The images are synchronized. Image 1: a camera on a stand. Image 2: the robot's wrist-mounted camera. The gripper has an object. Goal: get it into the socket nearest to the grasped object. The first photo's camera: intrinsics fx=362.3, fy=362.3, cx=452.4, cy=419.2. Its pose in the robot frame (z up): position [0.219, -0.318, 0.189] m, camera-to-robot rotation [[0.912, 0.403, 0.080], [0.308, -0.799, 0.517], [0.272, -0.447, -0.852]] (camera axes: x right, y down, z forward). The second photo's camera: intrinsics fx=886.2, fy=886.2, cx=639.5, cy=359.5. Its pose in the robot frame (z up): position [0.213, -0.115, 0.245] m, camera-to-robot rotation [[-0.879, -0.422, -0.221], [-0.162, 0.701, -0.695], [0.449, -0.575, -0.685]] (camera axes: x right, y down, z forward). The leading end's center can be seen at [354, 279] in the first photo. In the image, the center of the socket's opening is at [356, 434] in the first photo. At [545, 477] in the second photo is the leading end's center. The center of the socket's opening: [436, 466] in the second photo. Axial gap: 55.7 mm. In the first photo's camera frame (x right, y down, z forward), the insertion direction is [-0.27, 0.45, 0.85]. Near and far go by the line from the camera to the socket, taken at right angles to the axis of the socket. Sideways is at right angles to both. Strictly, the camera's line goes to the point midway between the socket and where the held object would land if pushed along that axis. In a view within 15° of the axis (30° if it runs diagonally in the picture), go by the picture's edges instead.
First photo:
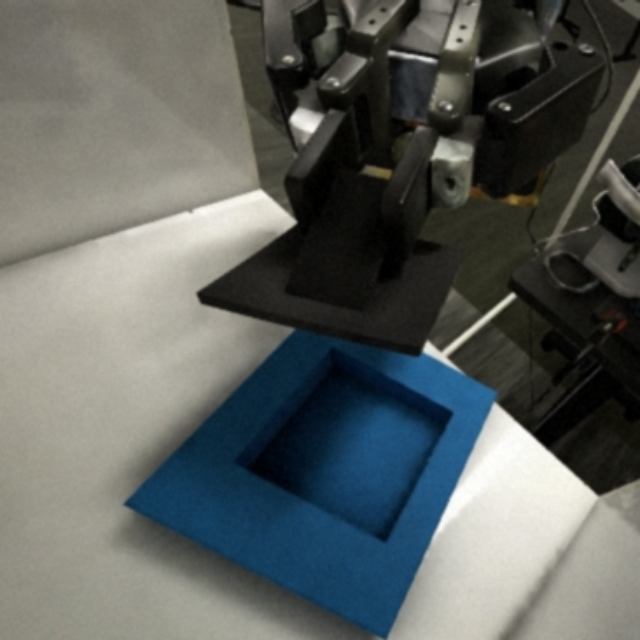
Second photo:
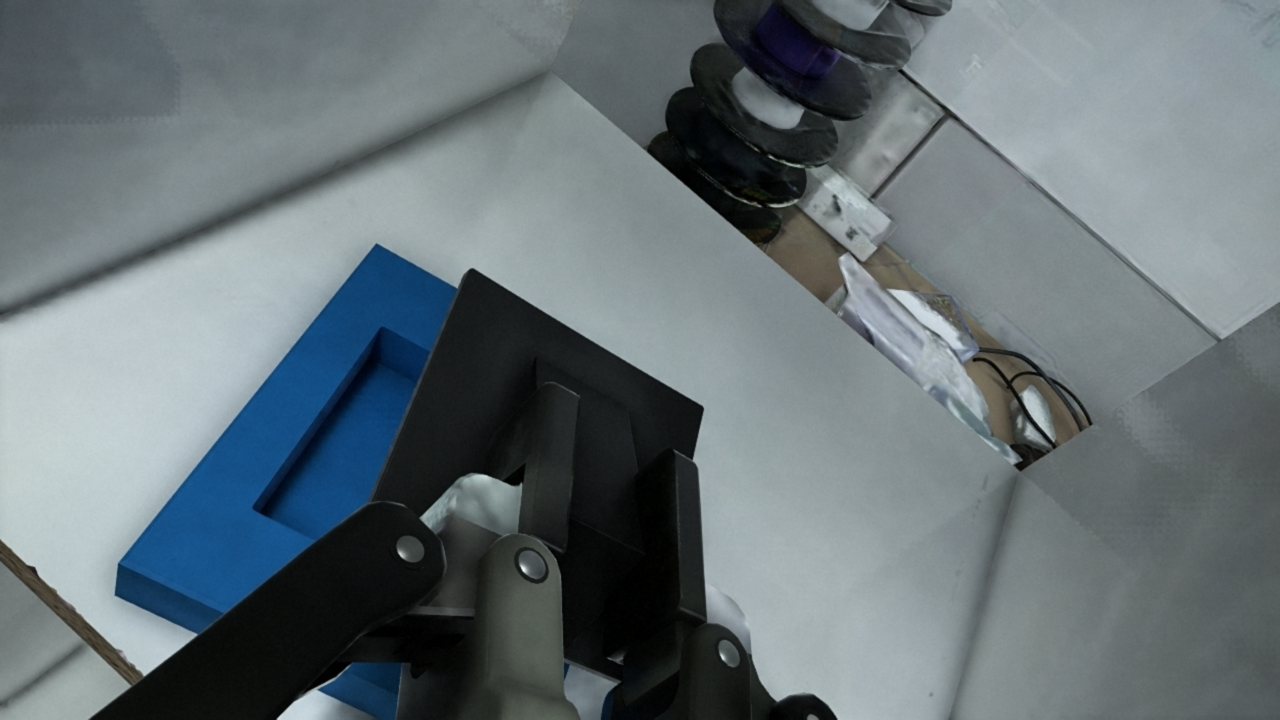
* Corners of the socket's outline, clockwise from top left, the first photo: [332, 346], [454, 412], [385, 542], [232, 462]
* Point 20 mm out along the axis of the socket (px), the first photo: [358, 413]
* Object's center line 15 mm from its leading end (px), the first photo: [351, 235]
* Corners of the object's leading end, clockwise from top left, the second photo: [461, 274], [693, 412], [633, 692], [336, 570]
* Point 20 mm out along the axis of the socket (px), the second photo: [459, 428]
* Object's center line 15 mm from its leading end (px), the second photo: [583, 459]
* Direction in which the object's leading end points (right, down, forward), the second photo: [-0.59, 0.34, 0.74]
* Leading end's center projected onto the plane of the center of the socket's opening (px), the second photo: [462, 584]
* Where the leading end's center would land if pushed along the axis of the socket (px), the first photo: [350, 369]
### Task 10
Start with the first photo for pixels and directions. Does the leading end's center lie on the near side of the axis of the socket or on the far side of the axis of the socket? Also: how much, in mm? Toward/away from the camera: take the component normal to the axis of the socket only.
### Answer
Far side, 34 mm
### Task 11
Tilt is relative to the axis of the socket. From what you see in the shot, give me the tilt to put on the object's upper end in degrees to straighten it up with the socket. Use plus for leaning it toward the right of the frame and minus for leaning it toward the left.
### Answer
7°
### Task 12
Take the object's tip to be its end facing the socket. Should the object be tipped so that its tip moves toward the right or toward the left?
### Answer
Its tip should move toward the left.
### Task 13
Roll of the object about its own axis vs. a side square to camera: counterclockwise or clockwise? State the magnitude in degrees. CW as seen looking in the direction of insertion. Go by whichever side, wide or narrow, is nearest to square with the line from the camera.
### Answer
Clockwise, 25 deg
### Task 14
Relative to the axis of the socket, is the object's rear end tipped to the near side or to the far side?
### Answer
Far side
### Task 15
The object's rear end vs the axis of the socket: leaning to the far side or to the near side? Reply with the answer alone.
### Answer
Far side
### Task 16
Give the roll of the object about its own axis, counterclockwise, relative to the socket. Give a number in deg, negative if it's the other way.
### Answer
9
